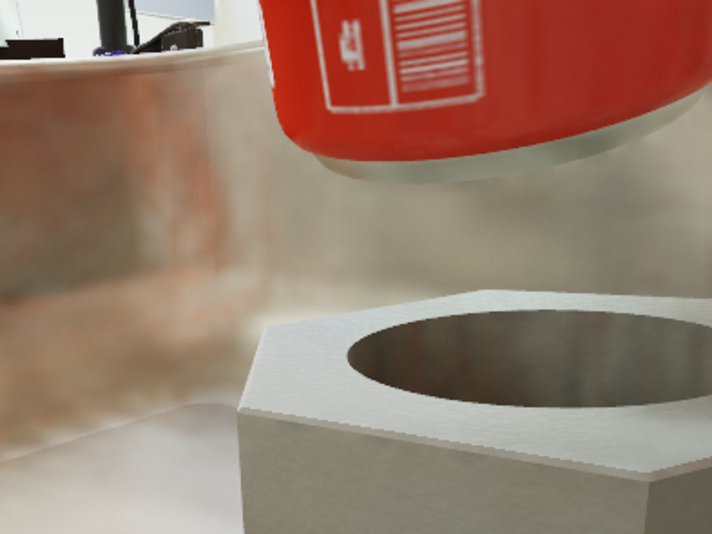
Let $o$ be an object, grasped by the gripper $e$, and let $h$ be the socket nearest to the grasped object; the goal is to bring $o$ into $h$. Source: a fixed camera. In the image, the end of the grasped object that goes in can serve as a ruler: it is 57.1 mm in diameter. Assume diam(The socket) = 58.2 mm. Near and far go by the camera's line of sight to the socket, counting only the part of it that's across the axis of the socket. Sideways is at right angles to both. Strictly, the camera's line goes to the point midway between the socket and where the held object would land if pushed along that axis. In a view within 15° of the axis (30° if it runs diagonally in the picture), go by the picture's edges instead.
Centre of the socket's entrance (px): [539, 349]
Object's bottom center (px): [493, 116]
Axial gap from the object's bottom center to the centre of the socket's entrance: 35 mm
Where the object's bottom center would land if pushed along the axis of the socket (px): [484, 364]

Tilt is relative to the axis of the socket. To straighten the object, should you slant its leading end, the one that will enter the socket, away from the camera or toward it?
toward

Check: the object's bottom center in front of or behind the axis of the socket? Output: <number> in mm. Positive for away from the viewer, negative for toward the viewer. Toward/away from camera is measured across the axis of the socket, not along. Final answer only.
-9

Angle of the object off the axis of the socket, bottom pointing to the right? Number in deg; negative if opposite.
4

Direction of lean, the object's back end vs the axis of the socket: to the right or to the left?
Left
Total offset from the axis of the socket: 12 mm
